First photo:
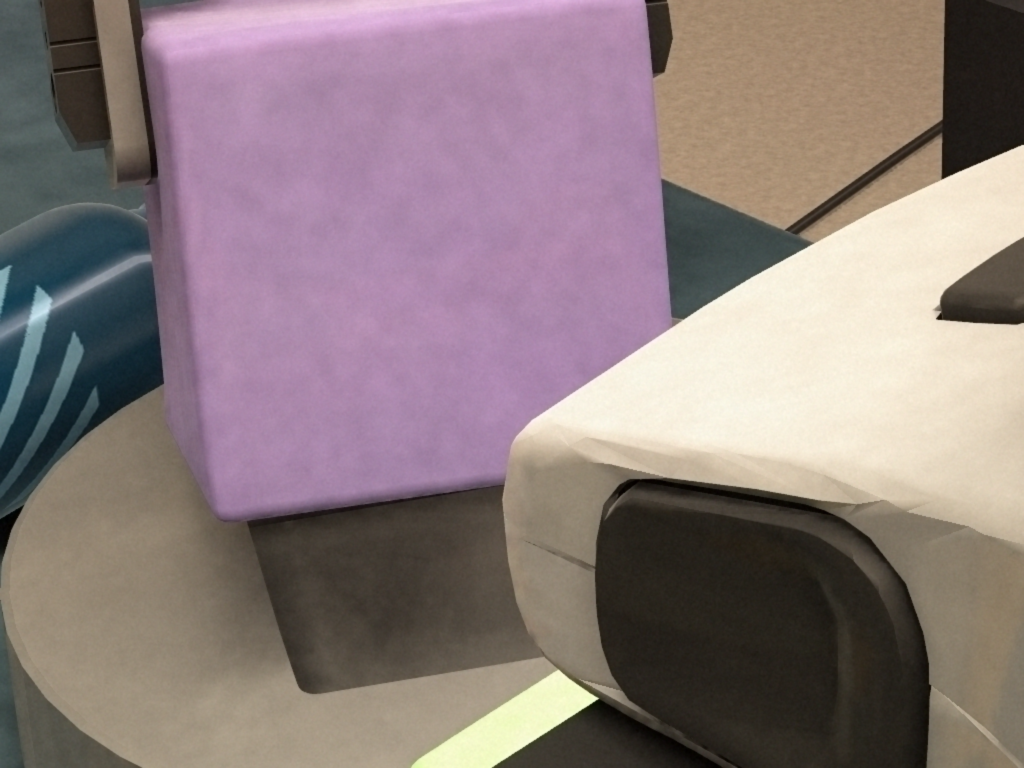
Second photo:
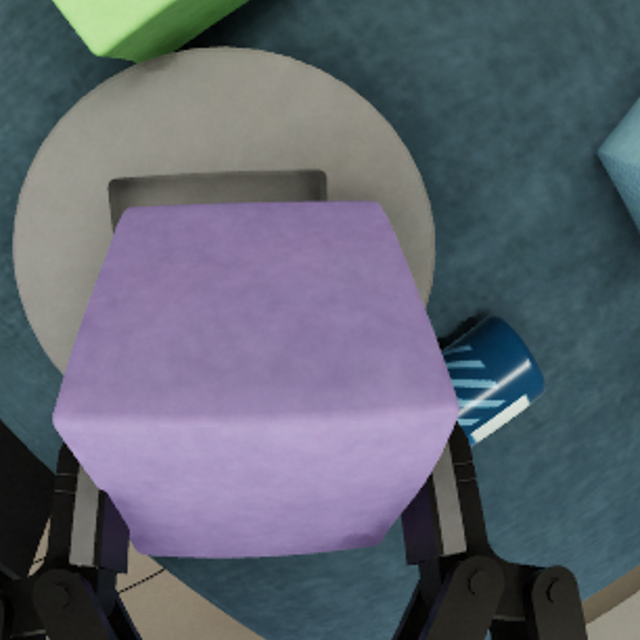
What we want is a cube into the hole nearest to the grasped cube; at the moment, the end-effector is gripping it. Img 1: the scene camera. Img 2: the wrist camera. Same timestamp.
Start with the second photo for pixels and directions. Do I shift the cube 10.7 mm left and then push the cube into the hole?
No. Tilt the cube's rear end 18.0° toward the camera, pivoting on its leading end. Then make that move, and slide it straight in.
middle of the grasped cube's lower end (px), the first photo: (412, 446)
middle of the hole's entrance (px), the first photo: (484, 533)
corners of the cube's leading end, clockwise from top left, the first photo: (167, 432), (580, 376), (682, 463), (217, 528)
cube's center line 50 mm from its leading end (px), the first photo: (379, 129)
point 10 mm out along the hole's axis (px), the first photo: (481, 479)
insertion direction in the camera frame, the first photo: [0.04, 0.87, 0.50]
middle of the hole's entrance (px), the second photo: (221, 277)
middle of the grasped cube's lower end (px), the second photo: (254, 297)
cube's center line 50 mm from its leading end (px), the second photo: (258, 435)
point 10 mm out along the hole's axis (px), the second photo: (220, 288)
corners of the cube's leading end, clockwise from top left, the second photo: (124, 204), (379, 198), (351, 365), (160, 370)
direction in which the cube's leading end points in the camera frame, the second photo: [-0.01, -0.64, 0.77]
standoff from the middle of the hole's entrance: 17.8 mm
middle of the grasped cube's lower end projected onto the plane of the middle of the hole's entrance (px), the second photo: (252, 276)
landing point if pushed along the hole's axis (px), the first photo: (418, 543)
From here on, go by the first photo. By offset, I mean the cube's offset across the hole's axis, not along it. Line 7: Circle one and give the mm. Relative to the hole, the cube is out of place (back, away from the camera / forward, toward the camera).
Forward, toward the camera, 1.7 mm
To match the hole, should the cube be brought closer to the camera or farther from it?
Farther
